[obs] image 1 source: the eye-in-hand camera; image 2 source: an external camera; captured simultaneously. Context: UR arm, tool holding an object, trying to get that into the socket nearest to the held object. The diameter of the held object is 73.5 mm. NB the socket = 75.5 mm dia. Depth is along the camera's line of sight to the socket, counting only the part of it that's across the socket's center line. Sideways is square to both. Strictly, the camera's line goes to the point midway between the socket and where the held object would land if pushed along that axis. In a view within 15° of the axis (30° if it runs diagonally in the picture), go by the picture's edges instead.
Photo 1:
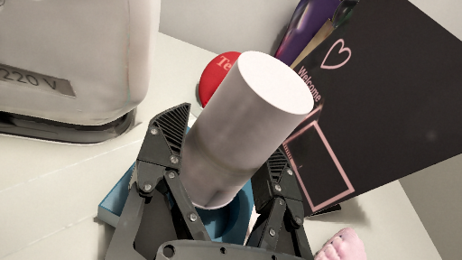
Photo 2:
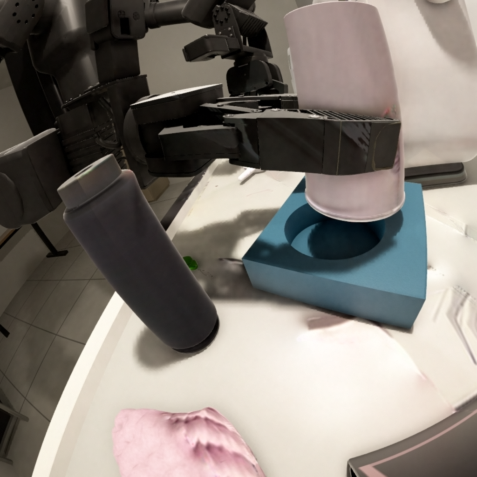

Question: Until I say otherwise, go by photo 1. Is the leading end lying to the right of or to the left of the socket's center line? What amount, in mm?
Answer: 17.7 mm left
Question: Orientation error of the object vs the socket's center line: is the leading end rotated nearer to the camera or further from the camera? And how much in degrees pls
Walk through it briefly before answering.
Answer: Leading end at (205, 171)
50 mm back along its center line: (227, 143)
If it were straight, that would be at (227, 144)
The difference has a component of 1.1 px further from the camera
At about 0.9 px/mm, that's 1.1 / 0.9 = 1.2 mm
Its rear end leans asin(1.2 / 50) = 1° that way, so its leading end points nearer to the camera
=> 1° nearer
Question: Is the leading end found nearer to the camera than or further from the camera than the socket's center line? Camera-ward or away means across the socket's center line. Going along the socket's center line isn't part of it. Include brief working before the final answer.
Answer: Photo 1: leading end at (205, 171), socket at (206, 197)
Photo 2: leading end at (355, 192), socket at (334, 222)
Let g be the gap along the axis, d the offset away from photo 1's camera, and s the offset to the right in photo 1
s ≈ -17.7 mm
In photo 1 it looks 15.8 mm out along the axis: 0.49 g + 0.87 d + 0.07 s = 15.8
In photo 2 it looks 21.0 mm out along the axis: 0.8 g - 0.31 d - 0.51 s = 21.0
Solving: g = 18.5 mm, d = 9.2 mm
=> further
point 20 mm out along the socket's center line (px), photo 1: (214, 190)
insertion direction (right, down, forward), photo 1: [-0.44, 0.58, 0.69]
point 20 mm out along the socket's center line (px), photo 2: (332, 199)
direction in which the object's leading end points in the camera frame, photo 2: [0.26, 0.76, 0.59]
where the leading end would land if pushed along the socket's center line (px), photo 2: (355, 213)
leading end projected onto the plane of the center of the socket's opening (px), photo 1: (198, 179)
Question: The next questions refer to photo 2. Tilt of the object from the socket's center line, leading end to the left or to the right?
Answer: left
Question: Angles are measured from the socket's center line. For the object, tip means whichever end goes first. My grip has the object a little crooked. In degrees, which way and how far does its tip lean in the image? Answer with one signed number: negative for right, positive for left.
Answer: 2°
